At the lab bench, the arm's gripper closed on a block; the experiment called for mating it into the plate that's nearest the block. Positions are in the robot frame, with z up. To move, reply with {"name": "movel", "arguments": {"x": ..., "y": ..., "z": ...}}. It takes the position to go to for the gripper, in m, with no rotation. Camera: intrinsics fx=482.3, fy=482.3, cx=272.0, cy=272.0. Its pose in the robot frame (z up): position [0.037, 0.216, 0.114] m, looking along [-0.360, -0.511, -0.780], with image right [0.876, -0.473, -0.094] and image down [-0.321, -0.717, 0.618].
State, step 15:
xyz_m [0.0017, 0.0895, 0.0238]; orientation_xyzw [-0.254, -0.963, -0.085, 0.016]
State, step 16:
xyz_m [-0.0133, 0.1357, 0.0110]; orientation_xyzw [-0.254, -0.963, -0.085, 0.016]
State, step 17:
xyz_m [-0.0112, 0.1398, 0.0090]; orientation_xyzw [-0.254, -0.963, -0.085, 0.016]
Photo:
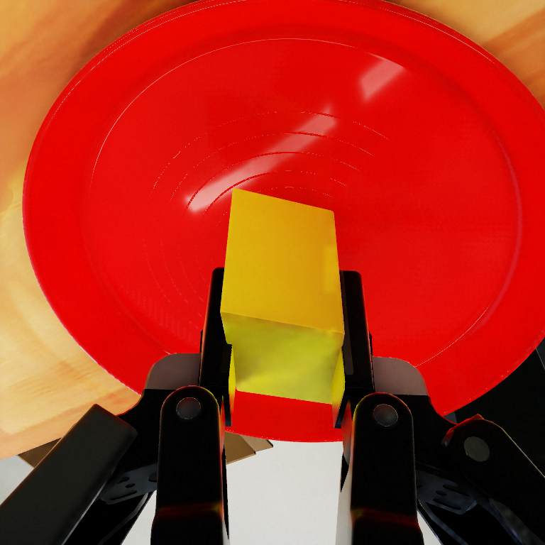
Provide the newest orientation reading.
[-0.254, -0.963, -0.085, 0.016]
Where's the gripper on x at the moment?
-0.0112 m
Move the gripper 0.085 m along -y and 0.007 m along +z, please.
{"name": "movel", "arguments": {"x": -0.0112, "y": 0.0548, "z": 0.0160}}
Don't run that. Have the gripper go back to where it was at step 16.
{"name": "movel", "arguments": {"x": -0.0133, "y": 0.1357, "z": 0.0110}}
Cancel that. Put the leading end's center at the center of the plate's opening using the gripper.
{"name": "movel", "arguments": {"x": -0.0226, "y": 0.1170, "z": 0.0002}}
